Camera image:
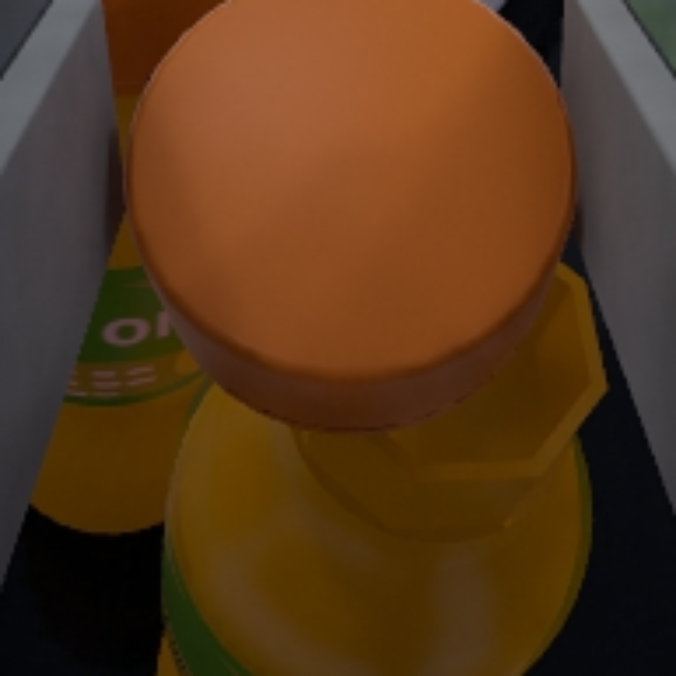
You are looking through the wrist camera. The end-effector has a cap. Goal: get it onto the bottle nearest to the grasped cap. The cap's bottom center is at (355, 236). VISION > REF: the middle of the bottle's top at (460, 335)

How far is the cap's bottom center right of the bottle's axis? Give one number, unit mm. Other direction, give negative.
-11.4
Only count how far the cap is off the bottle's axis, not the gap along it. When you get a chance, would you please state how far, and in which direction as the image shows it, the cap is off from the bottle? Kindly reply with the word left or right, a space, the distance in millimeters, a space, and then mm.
left 11.4 mm
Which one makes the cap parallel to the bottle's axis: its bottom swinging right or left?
Left
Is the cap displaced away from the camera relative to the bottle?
Yes
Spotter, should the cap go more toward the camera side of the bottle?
Yes
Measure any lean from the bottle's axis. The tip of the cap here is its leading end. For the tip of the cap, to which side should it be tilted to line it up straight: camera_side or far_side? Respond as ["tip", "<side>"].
["tip", "camera_side"]
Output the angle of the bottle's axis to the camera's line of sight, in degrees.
28°
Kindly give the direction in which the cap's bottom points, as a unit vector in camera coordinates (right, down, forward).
[-0.04, 0.45, 0.89]
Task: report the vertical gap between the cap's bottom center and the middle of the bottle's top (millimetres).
7.7 mm
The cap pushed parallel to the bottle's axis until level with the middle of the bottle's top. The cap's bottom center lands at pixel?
(342, 280)
